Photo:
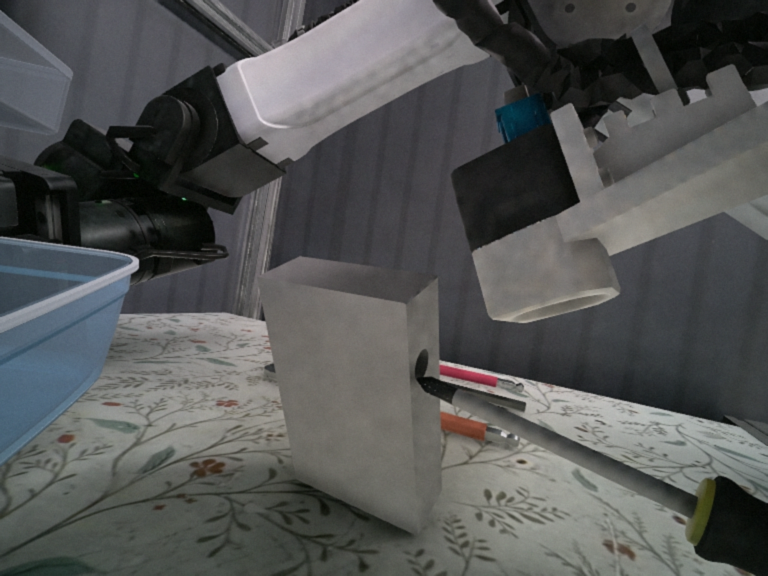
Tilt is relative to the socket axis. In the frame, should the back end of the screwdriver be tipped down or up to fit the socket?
up

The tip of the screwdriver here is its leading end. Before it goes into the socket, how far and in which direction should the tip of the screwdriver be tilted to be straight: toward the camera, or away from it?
4° toward the camera

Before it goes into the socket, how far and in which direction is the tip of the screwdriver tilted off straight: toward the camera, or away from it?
4° away from the camera

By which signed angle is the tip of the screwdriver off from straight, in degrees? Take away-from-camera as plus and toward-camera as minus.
+4°

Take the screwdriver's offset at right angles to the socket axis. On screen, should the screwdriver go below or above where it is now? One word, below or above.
above

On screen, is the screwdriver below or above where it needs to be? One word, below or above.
below
